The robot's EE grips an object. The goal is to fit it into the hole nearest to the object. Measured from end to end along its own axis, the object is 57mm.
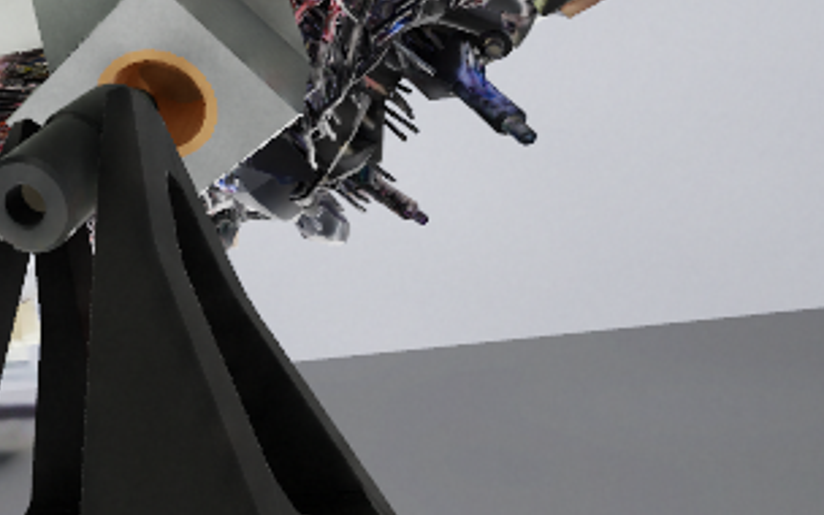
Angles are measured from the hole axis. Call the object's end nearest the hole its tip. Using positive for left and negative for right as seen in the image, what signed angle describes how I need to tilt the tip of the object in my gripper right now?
2°
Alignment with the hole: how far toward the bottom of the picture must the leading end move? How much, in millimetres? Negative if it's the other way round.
1.2
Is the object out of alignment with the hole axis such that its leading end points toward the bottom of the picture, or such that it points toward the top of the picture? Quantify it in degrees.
9 deg down
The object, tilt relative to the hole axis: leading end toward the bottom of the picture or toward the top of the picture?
down
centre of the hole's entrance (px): [154, 105]
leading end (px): [137, 108]
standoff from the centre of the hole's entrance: 5.6 mm
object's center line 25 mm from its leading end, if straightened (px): [102, 163]
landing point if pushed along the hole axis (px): [144, 98]
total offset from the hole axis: 2.6 mm
